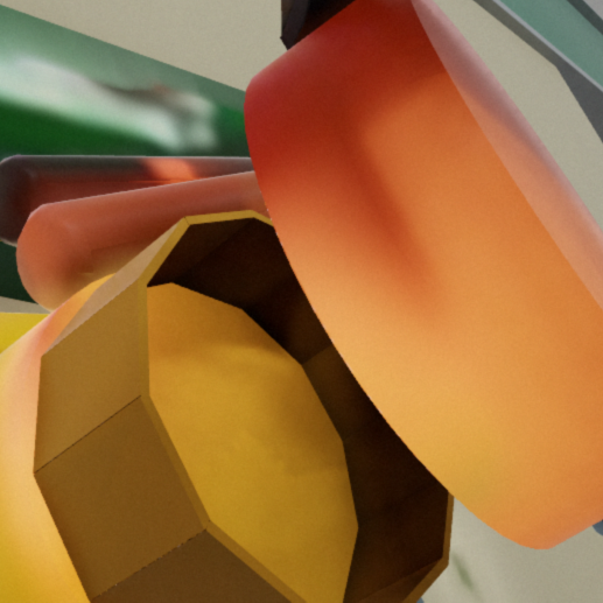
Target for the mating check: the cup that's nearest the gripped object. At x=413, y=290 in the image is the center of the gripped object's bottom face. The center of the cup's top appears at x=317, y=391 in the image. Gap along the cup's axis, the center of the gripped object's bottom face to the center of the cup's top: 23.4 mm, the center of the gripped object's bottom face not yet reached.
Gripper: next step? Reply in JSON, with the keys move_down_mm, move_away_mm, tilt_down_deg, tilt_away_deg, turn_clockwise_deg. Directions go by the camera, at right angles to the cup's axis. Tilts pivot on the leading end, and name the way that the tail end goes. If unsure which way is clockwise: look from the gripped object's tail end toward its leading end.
{"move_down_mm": 4.3, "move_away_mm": 3.1, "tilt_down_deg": -1, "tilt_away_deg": -10, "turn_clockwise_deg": 0}
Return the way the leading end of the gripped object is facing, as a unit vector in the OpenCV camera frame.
[-0.81, 0.55, 0.19]
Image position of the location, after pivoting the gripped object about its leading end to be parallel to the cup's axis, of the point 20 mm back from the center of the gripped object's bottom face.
x=533, y=209
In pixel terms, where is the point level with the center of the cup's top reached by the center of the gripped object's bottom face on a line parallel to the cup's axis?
x=291, y=372
